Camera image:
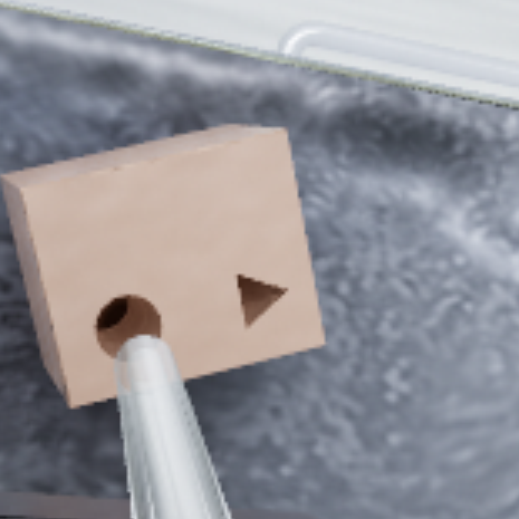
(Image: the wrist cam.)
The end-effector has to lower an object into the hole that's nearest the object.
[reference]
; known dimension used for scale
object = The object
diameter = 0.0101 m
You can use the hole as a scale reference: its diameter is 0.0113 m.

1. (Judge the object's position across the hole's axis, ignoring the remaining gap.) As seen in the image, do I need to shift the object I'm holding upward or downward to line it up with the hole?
upward

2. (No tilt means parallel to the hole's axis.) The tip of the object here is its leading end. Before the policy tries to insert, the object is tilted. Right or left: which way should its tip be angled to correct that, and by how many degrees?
Left, 8 degrees

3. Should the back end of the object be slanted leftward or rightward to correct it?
It should be slanted rightward.

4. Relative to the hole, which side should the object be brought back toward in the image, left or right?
Left

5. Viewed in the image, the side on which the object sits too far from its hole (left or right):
Right
